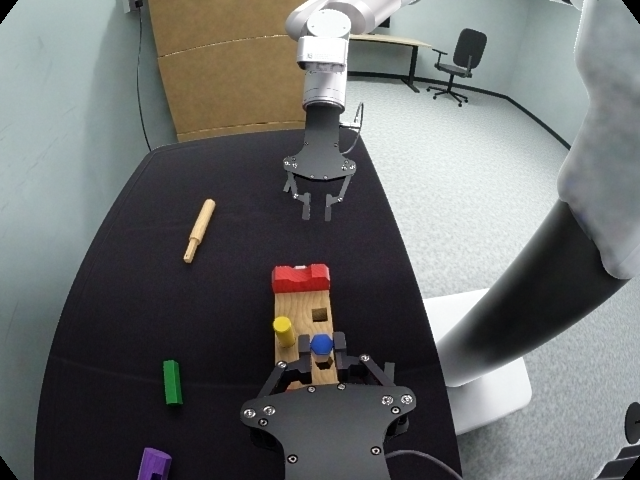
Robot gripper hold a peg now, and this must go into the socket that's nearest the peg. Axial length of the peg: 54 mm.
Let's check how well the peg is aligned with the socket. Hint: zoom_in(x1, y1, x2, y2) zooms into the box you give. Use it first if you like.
zoom_in(280, 300, 380, 400)
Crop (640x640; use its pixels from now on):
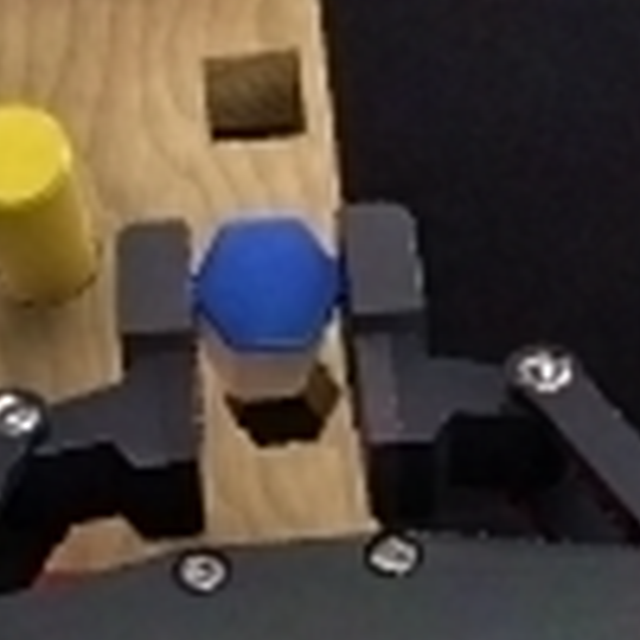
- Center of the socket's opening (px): (282,395)
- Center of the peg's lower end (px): (262,346)
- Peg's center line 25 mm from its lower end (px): (264,320)
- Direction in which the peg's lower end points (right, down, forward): [0.00, 0.53, 0.85]
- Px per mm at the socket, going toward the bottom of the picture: 6.4
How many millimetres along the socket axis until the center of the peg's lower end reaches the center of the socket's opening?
Unclear from nearly end-on: probably 15 to 42 mm. A side view would help.
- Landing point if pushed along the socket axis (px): (262,383)
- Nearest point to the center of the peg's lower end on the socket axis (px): (285,359)
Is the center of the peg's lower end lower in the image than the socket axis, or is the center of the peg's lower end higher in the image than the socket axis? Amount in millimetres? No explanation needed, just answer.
2 mm higher
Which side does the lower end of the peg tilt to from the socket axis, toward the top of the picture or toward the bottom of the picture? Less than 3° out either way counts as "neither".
Up
